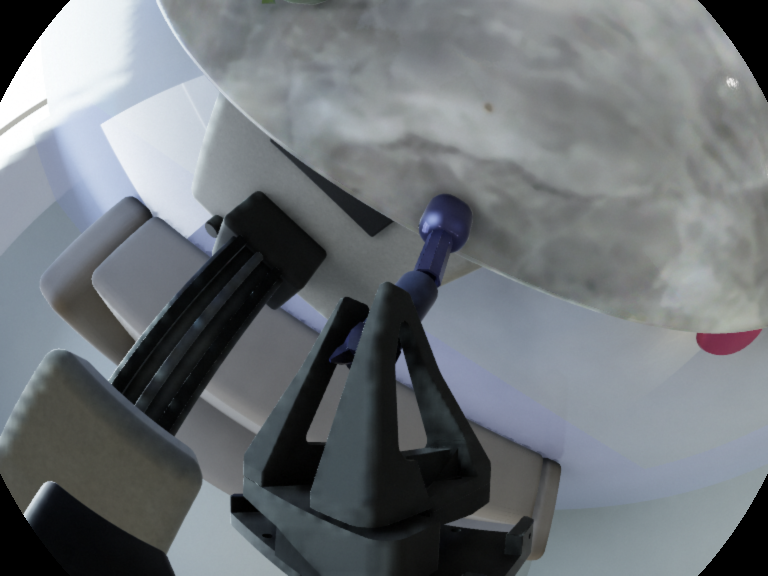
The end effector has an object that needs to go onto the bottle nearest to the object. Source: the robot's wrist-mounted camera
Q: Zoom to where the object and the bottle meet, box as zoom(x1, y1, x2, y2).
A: zoom(350, 240, 450, 340)
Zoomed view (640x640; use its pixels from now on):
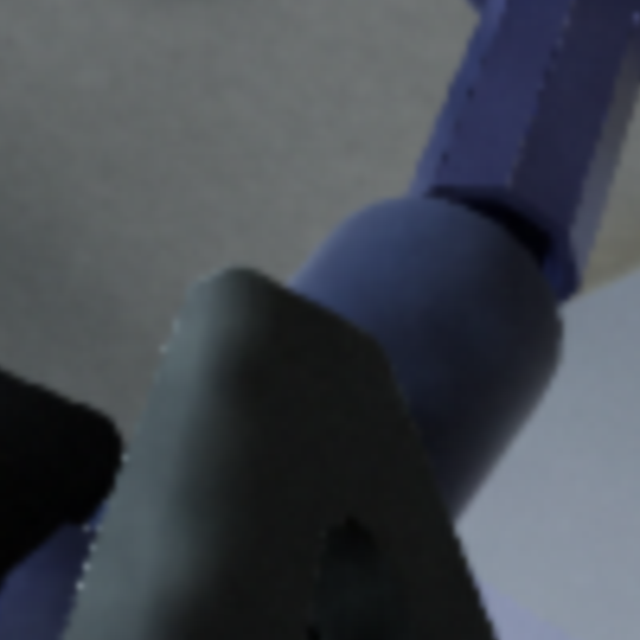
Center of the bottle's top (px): [485, 257]
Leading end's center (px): [437, 314]
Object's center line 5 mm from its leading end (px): [412, 348]
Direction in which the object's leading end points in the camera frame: [0.47, -0.49, 0.74]
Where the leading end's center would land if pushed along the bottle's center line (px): [471, 230]
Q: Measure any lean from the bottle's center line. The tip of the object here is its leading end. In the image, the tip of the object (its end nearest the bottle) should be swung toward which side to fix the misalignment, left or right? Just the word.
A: left
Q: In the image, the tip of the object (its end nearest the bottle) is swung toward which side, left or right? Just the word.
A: right
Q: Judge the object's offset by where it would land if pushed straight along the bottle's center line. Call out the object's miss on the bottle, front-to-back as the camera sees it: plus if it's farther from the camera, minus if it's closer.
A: -2.4 mm
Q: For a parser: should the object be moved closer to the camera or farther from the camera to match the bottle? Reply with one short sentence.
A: It should be moved farther from the camera.
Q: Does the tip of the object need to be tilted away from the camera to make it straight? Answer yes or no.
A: no
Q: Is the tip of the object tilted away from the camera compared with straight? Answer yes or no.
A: yes
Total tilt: 14°
